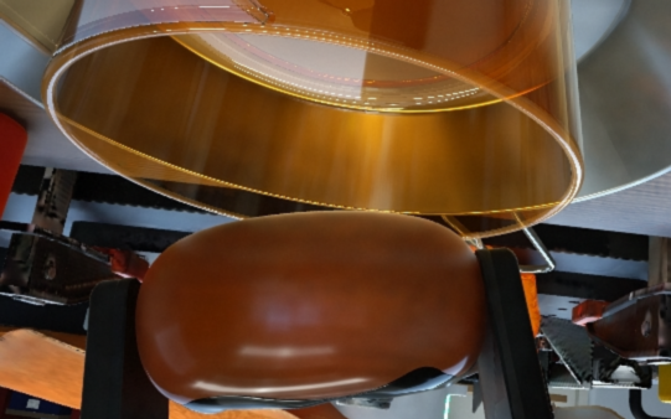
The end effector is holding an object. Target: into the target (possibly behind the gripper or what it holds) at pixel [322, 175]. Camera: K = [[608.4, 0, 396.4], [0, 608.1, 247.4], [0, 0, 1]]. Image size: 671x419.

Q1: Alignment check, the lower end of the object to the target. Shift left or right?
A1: Left
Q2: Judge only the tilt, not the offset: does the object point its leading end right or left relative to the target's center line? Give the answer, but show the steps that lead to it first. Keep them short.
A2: Leading end at [320, 238]
20 mm back along its center line: [325, 349]
If it were straight, that would be at [304, 348]
The difference has a component of 20.4 px right
At about 5.75 px/mm, that's 20.4 / 5.75 = 3.5 mm
Its tail end leans asin(3.5 / 20) = 10° that way, so its leading end points left
Answer: Left
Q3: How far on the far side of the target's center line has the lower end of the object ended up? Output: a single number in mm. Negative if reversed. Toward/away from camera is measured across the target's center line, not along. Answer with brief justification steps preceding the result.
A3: Leading end at [320, 238], target at [322, 175]
Gap along the axis ≈ 8.8 mm
Pushed straight in, it lands at [327, 193]
Its miss has a component of 16.4 px farther from the camera
Scale that way ≈ 1.8 px/mm
Offset = 16.4 / 1.8 = 9.1 mm
Answer: 9.1
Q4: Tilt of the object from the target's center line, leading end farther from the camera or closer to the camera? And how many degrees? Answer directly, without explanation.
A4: 0 degrees
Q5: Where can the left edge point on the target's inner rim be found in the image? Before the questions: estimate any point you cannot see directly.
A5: [69, 135]
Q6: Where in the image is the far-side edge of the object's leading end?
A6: [316, 263]
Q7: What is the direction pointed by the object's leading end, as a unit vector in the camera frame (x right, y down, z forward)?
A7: [-0.06, -0.98, 0.21]
